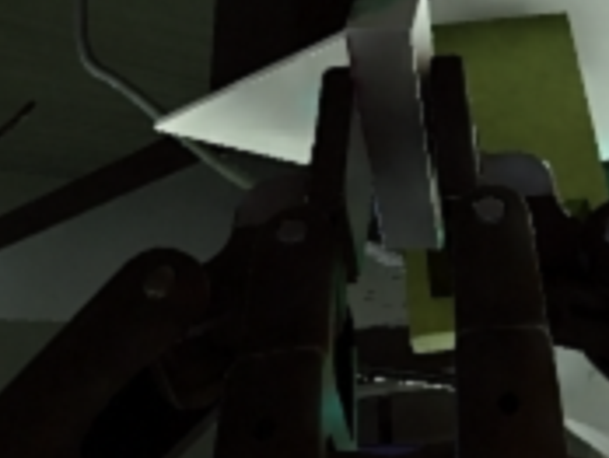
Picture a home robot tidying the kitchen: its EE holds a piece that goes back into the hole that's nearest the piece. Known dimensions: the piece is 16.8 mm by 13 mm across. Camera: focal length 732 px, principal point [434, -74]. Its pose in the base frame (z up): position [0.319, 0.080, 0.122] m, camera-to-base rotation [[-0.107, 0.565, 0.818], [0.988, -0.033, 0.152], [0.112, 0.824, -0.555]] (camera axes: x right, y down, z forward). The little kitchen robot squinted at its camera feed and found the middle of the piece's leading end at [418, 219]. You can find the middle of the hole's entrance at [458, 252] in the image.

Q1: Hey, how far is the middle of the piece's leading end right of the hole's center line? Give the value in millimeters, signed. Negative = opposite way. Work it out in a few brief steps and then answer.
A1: Leading end at [418, 219], hole at [458, 252]
Gap along the axis ≈ 35.1 mm
Pushed straight in, it lands at [420, 248]
Its miss has a component of 37.7 px left
Scale that way ≈ 3.78 px/mm
Offset = 37.7 / 3.78 = 10.0 mm
Answer: -10.0
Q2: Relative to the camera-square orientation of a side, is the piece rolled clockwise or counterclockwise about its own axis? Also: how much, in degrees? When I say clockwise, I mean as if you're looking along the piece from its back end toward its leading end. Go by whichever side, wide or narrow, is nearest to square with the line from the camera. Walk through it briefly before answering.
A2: Across its leading end, its midline runs from [389, 217] to [446, 220]
Square to the camera, that would run from [389, 224] to [446, 213]
So it's rolled about 16° clockwise
Answer: clockwise, 16 degrees
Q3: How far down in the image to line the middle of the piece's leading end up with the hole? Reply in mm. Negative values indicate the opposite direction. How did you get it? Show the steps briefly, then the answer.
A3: Leading end at [418, 219], hole at [458, 252]
Gap along the axis ≈ 35.1 mm
Pushed straight in, it lands at [420, 248]
Its miss has a component of 3.2 px up in the image
Scale that way ≈ 4.06 px/mm
Offset = 3.2 / 4.06 = 0.8 mm
Answer: 0.8
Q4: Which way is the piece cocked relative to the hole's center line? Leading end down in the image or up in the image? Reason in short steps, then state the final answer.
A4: Leading end at [418, 219]
50 mm back along its center line: [390, 38]
If it were straight, that would be at [412, 152]
The difference has a component of 125.4 px up in the image
At about 5.27 px/mm, that's 125.4 / 5.27 = 23.8 mm
Its back end leans asin(23.8 / 50) = 28° that way, so its leading end points down in the image
Answer: down
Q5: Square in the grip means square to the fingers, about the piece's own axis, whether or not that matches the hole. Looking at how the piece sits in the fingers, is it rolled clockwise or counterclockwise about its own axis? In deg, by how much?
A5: clockwise, 11 degrees
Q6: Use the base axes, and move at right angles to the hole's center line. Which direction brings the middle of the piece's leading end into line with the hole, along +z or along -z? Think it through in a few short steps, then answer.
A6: Move right ≈ 10.0 mm, along [-0.11, 0.99, 0.11]
Move down in the image ≈ 0.8 mm, along [0.01, -0.11, 0.99]
z: 10.0 × 0.11 + 0.8 × 0.99 = 1.9 mm
Answer: +z
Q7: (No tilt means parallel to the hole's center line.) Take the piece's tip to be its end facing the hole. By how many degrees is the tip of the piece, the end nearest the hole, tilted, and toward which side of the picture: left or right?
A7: 5° to the right
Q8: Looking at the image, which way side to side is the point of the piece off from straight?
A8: Right
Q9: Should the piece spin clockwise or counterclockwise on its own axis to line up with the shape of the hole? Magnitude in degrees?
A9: counterclockwise, 12 degrees
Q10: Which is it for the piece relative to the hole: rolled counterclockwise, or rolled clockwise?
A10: clockwise
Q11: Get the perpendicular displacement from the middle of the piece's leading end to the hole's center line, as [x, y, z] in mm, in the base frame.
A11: [-1.1, 9.8, 1.9]
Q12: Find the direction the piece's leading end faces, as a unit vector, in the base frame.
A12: [0.86, 0.14, 0.48]
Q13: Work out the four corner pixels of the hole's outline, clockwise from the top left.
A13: [422, 215], [484, 208], [495, 291], [430, 299]
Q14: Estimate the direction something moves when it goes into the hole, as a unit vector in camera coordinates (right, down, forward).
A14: [0.00, 0.56, 0.83]
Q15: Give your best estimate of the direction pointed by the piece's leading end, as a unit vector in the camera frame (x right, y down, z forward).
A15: [0.10, 0.88, 0.46]
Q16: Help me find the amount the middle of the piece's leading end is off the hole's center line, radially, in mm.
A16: 10.0 mm
